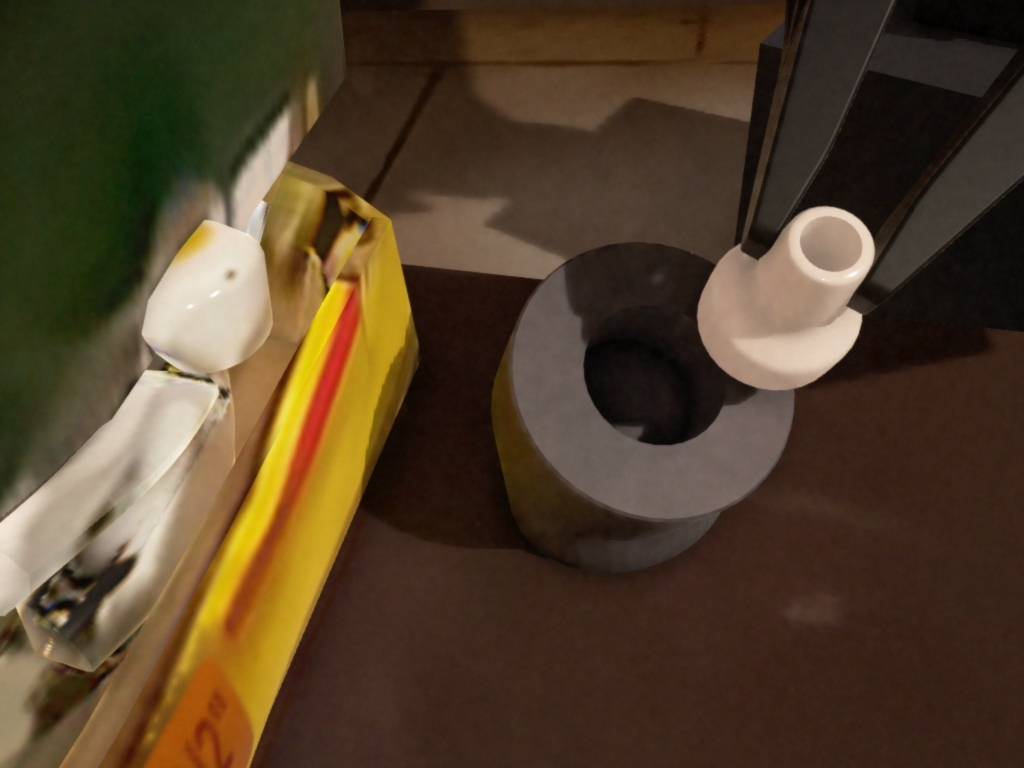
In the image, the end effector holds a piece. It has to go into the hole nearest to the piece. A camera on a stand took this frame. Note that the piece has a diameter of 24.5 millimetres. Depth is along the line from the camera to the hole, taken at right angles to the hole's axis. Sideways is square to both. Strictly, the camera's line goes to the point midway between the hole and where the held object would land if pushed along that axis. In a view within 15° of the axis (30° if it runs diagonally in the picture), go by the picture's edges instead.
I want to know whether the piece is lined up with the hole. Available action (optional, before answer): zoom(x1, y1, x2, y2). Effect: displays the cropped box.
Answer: zoom(510, 150, 1020, 660)
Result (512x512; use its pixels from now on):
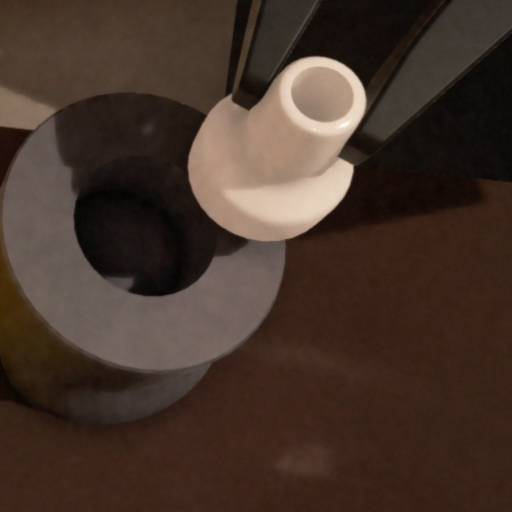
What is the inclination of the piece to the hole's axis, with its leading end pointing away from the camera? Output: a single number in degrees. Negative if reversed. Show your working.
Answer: Leading end at (260, 172)
20 mm back along its center line: (301, 121)
If it were straight, that would be at (323, 119)
The difference has a component of 15.3 px towards the camera
At about 5.67 px/mm, that's 15.3 / 5.67 = 2.7 mm
Its back end leans asin(2.7 / 20) = 8° that way, so its leading end points away from the camera
Final answer: 8
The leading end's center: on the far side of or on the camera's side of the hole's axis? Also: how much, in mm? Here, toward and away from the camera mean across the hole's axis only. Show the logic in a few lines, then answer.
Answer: Leading end at (260, 172), hole at (146, 223)
Gap along the axis ≈ 10.2 mm
Pushed straight in, it lands at (234, 194)
Its miss has a component of 83.5 px away from the camera
Scale that way ≈ 4.96 px/mm
Offset = 83.5 / 4.96 = 16.8 mm
Final answer: Far side, 16.8 mm
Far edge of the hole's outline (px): (195, 179)
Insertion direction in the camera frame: [-0.15, 0.32, 0.94]
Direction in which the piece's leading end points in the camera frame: [0.02, 0.30, 0.95]
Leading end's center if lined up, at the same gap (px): (166, 203)
